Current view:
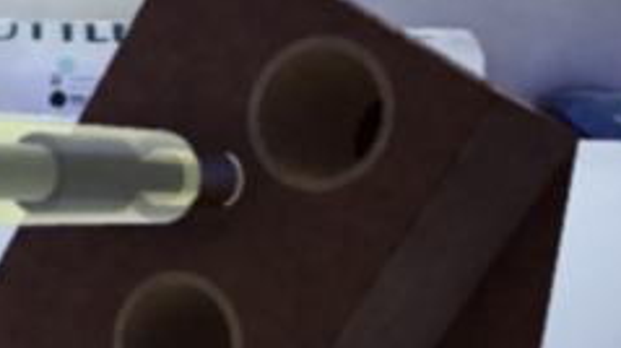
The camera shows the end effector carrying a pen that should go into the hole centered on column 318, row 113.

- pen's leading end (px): (220, 179)
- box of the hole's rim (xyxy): [257, 47, 382, 179]
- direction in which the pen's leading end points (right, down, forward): [0.62, -0.03, 0.79]
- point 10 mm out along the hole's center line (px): (280, 100)
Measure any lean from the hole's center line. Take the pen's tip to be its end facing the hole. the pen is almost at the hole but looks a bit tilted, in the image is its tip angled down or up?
its tip is angled up.
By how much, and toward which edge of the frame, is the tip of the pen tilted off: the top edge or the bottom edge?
5° toward the top edge
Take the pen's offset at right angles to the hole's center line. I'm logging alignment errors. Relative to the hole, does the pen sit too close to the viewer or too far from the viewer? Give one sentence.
It sits too far from the viewer.
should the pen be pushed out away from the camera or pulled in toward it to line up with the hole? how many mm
pulled in toward the camera, 8.8 mm
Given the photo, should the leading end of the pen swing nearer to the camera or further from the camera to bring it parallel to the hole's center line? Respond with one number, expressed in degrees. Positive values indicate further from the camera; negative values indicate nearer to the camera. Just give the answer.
5
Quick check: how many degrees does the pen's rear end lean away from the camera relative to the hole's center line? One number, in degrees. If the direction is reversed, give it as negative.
5
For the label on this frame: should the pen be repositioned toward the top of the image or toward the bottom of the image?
Top
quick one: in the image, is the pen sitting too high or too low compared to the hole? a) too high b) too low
b
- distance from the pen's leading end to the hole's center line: 13.0 mm
